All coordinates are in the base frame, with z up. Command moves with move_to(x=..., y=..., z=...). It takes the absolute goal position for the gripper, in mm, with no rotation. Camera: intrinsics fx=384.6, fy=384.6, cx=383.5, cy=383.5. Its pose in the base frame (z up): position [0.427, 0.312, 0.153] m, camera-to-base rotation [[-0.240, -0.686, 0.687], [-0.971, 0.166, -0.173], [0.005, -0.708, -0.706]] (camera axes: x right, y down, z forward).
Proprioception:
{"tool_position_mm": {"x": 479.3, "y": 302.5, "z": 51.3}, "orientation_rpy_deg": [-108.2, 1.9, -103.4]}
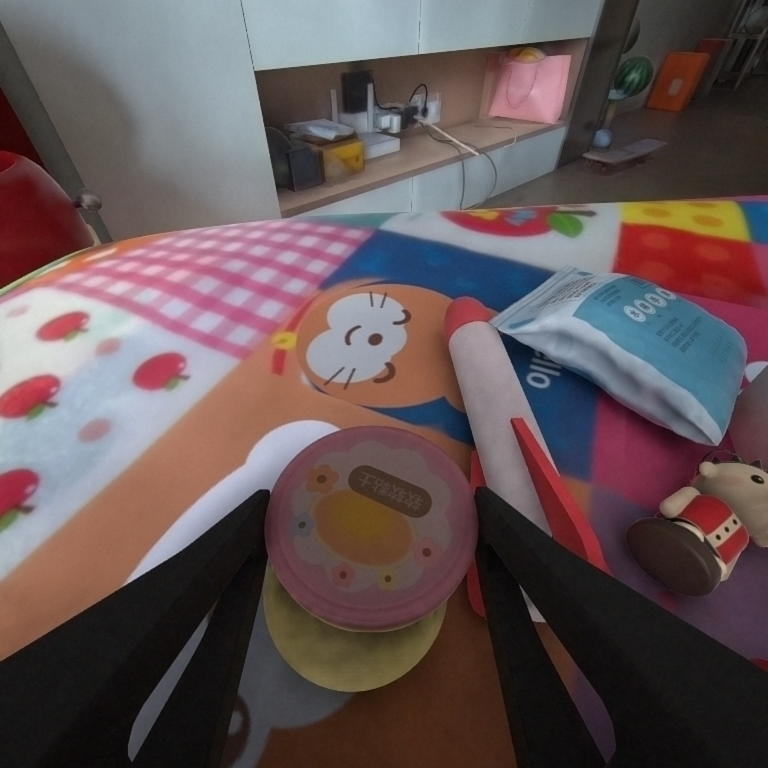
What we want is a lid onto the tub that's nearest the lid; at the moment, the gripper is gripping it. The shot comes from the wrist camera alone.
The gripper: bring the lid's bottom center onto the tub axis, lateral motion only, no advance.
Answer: move_to(x=468.6, y=309.6, z=51.3)
